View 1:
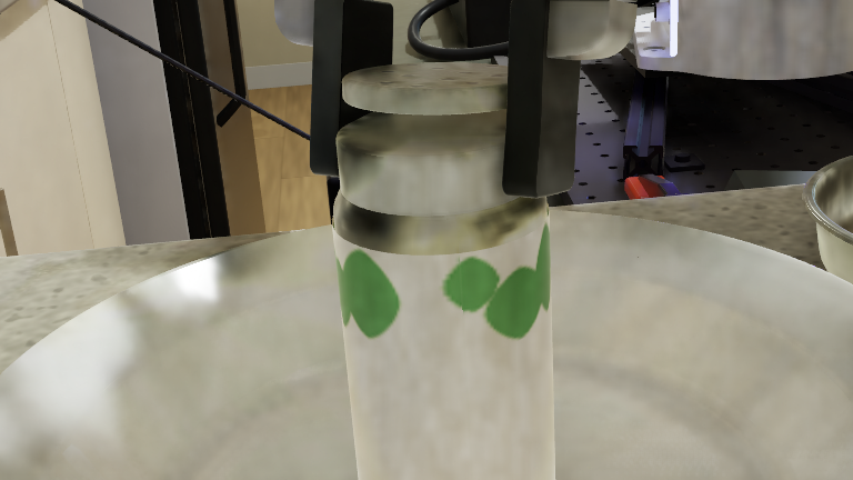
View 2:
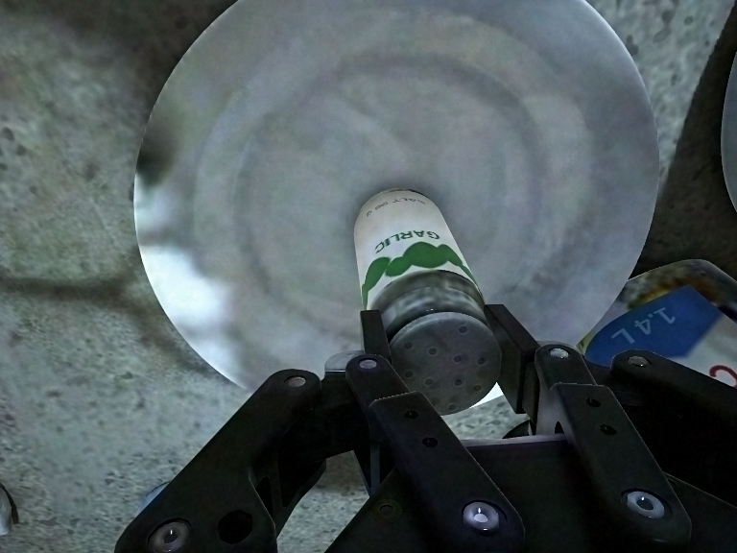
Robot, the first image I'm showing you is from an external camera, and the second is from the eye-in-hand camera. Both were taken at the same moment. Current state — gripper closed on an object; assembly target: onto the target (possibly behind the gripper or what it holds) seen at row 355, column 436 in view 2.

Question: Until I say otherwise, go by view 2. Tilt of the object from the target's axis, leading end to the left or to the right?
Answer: Left

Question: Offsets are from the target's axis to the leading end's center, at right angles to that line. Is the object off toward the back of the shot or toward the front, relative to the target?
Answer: Toward the front

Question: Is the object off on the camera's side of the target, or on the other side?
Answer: the camera's side
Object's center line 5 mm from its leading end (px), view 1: [437, 74]
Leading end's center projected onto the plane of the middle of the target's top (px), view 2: [437, 351]
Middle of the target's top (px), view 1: [434, 125]
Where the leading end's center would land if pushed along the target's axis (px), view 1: [439, 122]
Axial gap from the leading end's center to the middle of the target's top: 5.1 mm
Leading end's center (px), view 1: [437, 98]
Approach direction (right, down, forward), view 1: [0.06, 0.92, 0.38]

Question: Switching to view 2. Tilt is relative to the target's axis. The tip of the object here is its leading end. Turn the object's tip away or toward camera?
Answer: toward

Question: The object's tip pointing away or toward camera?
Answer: away
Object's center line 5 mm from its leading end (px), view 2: [443, 370]
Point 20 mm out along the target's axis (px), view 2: [450, 399]
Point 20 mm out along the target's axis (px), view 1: [428, 28]
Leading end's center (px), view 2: [440, 361]
